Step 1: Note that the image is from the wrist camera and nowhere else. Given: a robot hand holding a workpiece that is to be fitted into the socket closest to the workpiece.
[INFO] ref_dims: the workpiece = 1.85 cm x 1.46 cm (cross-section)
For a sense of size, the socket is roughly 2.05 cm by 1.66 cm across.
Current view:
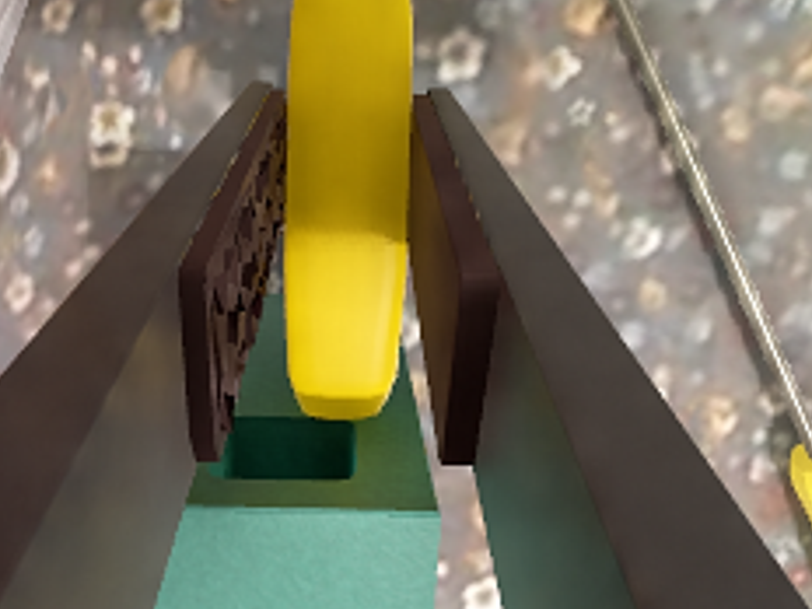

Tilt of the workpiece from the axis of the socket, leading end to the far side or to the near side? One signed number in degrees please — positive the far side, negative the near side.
-2
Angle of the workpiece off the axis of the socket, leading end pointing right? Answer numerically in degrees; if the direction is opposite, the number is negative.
+1
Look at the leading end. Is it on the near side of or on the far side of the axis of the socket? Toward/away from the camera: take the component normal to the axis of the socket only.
far side
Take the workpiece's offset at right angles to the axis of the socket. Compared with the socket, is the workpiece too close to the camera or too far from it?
Too far
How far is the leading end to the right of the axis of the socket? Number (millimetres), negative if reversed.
+8.1
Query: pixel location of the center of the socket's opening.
(286, 445)
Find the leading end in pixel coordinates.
(341, 403)
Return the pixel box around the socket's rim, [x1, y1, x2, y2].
[203, 415, 356, 481]
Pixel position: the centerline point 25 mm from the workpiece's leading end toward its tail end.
(345, 251)
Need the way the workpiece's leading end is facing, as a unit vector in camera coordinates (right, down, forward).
[-0.03, 0.99, 0.12]
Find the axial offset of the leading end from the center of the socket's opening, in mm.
2.2
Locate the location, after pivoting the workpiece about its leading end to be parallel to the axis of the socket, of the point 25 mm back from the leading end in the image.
(348, 252)
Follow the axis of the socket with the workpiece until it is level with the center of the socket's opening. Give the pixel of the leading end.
(340, 416)
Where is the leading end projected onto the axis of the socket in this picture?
(287, 431)
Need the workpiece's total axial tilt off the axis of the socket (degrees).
2
